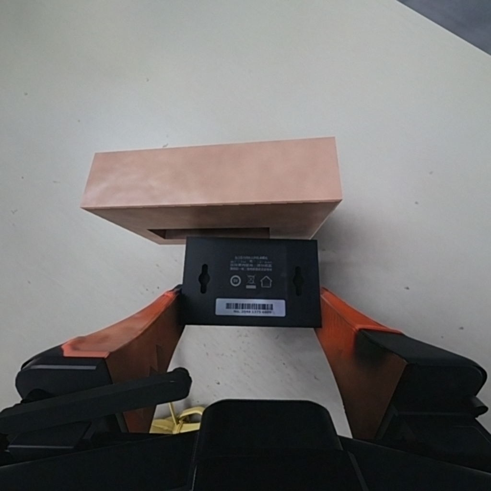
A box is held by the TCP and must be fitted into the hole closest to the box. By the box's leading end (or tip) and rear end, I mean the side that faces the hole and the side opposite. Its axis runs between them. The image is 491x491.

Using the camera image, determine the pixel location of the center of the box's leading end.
[251, 241]

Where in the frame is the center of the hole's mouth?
[211, 234]

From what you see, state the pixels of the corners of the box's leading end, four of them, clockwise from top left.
[186, 236], [317, 239], [305, 246], [195, 243]

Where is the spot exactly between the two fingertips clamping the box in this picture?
[249, 295]

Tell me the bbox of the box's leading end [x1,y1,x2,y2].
[186, 236, 317, 246]

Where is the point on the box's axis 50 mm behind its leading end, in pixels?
[249, 318]

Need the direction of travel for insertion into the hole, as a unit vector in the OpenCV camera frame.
[0.02, -0.97, 0.26]

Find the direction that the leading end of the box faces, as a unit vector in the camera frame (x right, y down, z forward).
[0.02, -0.98, 0.19]

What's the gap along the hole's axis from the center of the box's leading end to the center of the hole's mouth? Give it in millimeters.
5.8 mm

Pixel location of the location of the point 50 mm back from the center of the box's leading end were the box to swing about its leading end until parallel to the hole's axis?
[249, 319]

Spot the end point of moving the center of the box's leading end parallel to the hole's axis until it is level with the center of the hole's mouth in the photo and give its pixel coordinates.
[251, 233]

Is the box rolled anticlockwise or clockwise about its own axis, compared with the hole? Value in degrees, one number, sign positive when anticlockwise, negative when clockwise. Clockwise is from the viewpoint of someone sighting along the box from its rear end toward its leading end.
-7

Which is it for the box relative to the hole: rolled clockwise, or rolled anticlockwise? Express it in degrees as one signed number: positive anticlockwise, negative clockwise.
-7

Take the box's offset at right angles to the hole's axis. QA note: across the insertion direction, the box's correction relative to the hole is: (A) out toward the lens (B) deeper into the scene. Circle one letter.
B

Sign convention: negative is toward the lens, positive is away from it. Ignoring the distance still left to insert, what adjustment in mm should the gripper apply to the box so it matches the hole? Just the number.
5.1

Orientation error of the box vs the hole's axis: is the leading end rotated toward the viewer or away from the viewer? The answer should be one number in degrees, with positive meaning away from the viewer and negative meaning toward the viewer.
-4

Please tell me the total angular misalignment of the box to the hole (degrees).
4°

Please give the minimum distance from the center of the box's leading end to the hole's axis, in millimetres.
28.6 mm
